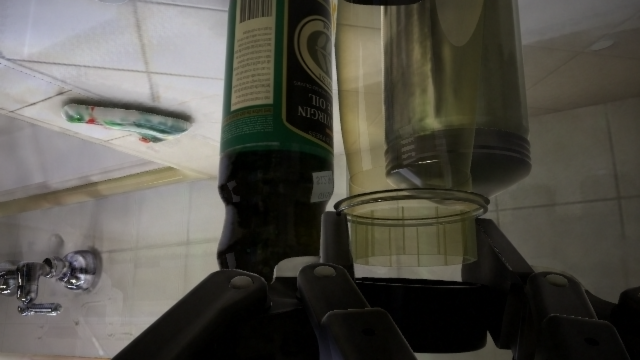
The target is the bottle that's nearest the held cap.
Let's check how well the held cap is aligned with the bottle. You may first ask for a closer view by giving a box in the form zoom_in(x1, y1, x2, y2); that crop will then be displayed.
zoom_in(270, 120, 510, 360)
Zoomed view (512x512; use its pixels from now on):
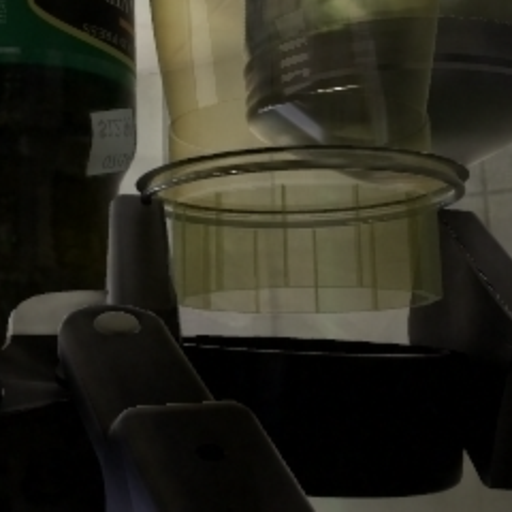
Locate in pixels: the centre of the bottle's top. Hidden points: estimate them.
(303, 301)
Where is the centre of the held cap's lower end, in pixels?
(304, 343)
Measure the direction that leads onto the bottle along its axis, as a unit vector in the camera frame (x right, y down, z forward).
[0.00, -0.97, 0.25]
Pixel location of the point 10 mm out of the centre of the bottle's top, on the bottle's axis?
(306, 380)
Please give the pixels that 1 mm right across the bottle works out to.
7.8
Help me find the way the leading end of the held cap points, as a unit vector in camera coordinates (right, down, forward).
[0.04, -0.99, 0.12]
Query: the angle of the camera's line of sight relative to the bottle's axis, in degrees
84°
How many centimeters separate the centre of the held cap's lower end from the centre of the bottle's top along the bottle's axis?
0.5 cm
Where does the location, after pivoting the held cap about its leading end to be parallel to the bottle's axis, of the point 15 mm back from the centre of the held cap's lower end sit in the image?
(309, 464)
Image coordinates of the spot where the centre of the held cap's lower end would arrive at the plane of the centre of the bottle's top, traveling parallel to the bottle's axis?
(302, 302)
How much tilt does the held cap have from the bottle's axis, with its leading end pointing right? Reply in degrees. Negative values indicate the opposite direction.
4
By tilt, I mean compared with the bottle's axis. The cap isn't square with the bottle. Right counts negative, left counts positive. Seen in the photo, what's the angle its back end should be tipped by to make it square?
-4°
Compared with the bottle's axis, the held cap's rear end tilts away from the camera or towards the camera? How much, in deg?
Away, 7°
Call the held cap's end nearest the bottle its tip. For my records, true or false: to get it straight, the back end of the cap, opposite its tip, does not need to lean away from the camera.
True
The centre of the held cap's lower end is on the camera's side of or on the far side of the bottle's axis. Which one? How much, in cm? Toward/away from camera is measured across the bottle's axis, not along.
Hard to tell from this view: probably between 0.2 cm to the camera's side and 1.0 cm to the far side. A closer look or another angle would help.
